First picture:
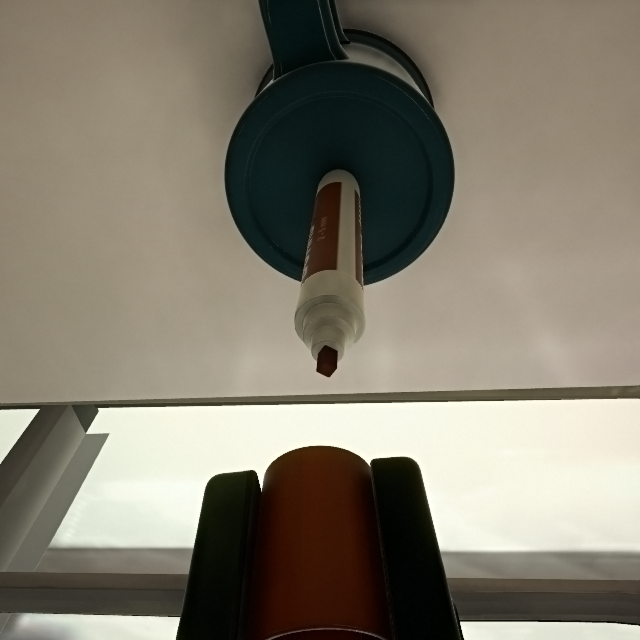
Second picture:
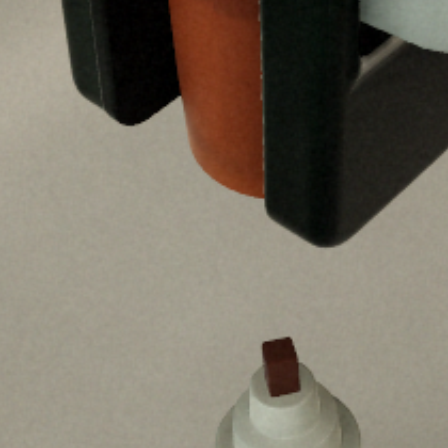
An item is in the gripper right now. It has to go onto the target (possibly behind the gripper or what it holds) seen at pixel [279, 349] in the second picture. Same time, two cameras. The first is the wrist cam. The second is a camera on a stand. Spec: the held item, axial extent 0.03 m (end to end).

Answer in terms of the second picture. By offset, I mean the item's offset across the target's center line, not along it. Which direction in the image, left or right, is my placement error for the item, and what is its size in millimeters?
Right, 2 mm

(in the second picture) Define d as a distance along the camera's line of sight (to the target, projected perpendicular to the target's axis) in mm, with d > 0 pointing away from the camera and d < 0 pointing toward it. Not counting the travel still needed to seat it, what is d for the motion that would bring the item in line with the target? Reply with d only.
-2

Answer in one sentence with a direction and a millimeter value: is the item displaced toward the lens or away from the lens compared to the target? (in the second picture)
It is displaced 2 mm away from the lens.

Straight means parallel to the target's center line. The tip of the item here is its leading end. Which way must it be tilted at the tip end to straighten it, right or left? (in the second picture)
right

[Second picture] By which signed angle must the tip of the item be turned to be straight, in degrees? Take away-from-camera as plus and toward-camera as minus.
-4°

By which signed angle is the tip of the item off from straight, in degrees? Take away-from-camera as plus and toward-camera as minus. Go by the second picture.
+4°

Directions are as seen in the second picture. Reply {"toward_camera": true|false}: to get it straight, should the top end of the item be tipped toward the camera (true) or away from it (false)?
{"toward_camera": false}
